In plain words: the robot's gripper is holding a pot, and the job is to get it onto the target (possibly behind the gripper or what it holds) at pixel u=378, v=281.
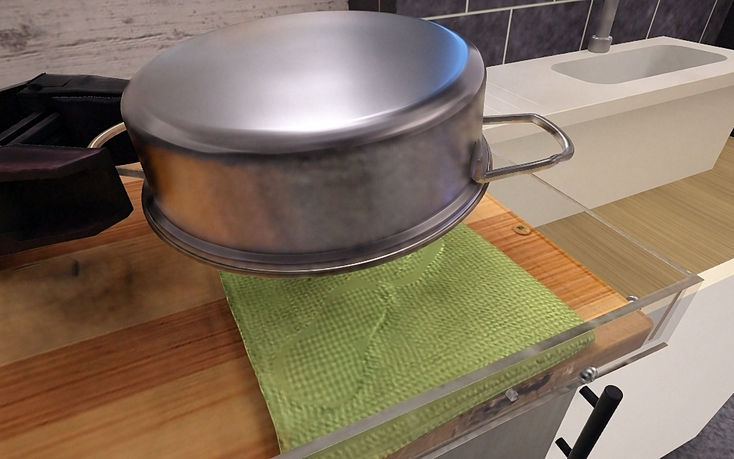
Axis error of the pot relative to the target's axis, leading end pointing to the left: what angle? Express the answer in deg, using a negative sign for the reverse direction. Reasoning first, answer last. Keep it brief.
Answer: Leading end at (318, 156)
20 mm back along its center line: (309, 91)
If it were straight, that would be at (311, 89)
The difference has a component of 1.8 px to the left
At about 3.76 px/mm, that's 1.8 / 3.76 = 0.5 mm
Its upper end leans asin(0.5 / 20) = 1° that way, so its leading end points to the right
Answer: -1
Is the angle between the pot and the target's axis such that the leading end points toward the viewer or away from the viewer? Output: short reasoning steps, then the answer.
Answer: If it were straight, the pot would be seen about 64° from end-on
It's seen about 59° from end-on
Its upper end leans 64 - 59 = 5° toward the viewer, so its leading end points away from the viewer
Answer: Away
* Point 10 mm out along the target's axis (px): (377, 261)
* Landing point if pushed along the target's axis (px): (333, 282)
